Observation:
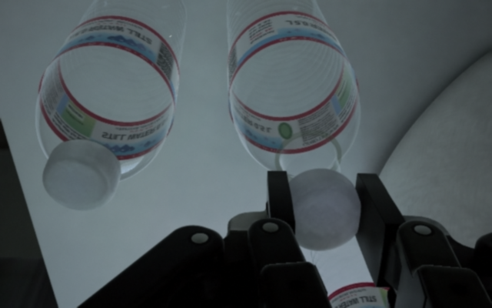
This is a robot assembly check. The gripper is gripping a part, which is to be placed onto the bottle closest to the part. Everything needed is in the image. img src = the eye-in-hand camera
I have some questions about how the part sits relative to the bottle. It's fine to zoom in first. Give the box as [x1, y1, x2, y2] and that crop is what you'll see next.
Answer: [240, 120, 380, 260]
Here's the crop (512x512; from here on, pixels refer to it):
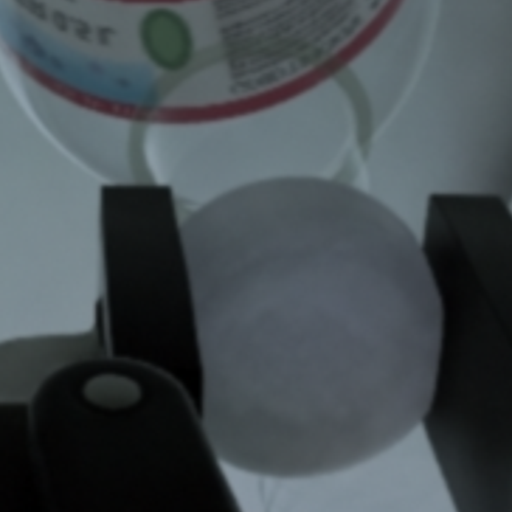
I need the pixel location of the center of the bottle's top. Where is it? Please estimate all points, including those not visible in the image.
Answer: (265, 199)
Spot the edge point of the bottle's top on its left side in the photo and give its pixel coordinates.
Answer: (163, 224)
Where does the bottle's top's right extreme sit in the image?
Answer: (369, 174)
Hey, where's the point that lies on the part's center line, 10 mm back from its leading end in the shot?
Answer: (301, 354)
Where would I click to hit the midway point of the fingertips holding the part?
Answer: (289, 278)
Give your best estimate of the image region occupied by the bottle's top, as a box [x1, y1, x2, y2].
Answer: [161, 115, 369, 277]
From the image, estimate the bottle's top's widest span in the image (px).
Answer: 210
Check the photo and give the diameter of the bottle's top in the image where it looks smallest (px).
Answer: 158
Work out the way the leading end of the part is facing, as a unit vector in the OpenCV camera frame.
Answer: [0.01, -0.39, 0.92]
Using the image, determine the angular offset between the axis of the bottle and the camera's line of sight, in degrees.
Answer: 40.7
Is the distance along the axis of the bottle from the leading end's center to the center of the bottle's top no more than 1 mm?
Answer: No
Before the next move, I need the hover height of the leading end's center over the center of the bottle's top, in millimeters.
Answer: 17
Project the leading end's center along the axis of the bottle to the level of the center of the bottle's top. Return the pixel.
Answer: (261, 197)
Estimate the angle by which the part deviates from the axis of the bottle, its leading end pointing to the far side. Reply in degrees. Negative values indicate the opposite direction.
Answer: 13.9
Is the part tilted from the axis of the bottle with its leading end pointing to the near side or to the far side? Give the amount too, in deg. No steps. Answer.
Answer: 13.9° to the far side
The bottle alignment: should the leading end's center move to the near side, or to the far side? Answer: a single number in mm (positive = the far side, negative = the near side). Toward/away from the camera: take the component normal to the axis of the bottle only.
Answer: 0
